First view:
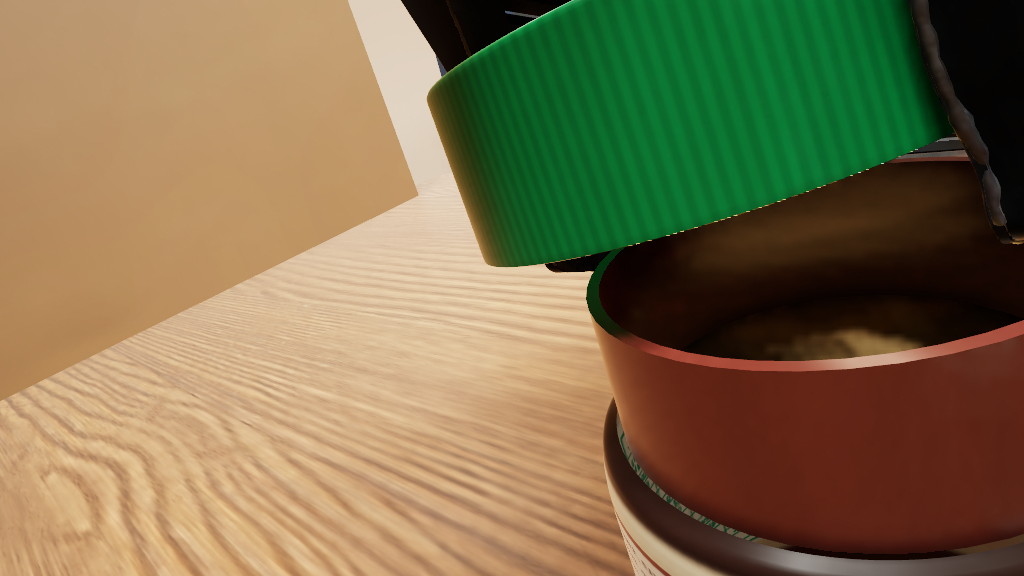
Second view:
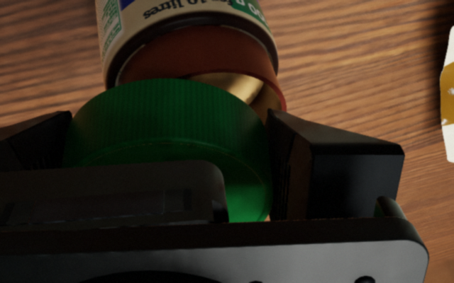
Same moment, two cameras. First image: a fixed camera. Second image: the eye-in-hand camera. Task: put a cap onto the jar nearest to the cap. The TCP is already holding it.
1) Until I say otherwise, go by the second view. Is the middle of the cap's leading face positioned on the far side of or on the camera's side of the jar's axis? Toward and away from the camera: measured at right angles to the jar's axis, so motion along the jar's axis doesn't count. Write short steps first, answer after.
The second view: leading end at (168, 150), jar at (206, 128)
The first view: leading end at (716, 174), jar at (822, 239)
Let g be the gap along the axis, d the offset away from the second view's camera, and s the offset to the right in the second view
s ≈ -14.7 mm
In the second view it looks 4.0 mm out along the axis: 0.79 g + 0.61 d + 0.03 s = 4.0
In the first view it looks 11.0 mm out along the axis: 0.93 g - 0.34 d - 0.17 s = 11.0
Solving: g = 8.0 mm, d = -3.1 mm
Final answer: Camera's side
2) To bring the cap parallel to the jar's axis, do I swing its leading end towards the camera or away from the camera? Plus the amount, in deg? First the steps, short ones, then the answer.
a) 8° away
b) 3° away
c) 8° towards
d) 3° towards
If it were straight, the cap would be seen about 54° from end-on
It's seen about 51° from end-on
Its back end leans 54 - 51 = 3° towards the camera, so its leading end points away from the camera
Final answer: d
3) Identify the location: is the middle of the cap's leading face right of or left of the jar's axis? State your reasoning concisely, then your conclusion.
Leading end at (168, 150), jar at (206, 128)
Gap along the axis ≈ 8.1 mm
Pushed straight on, it lands at (164, 132)
Its miss has a component of 41.8 px left
Scale that way ≈ 2.84 px/mm
Offset = 41.8 / 2.84 = 14.7 mm
Final answer: Left
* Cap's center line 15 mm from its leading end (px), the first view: (682, 66)
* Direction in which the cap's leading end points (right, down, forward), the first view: [0.35, 0.92, 0.18]
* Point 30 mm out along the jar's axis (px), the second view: (225, 198)
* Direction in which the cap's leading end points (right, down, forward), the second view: [-0.06, -0.77, 0.64]
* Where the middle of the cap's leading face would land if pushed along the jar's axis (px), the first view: (727, 228)
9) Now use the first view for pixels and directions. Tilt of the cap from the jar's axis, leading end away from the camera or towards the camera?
Towards
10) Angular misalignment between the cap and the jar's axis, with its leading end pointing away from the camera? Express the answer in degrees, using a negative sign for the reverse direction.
-8
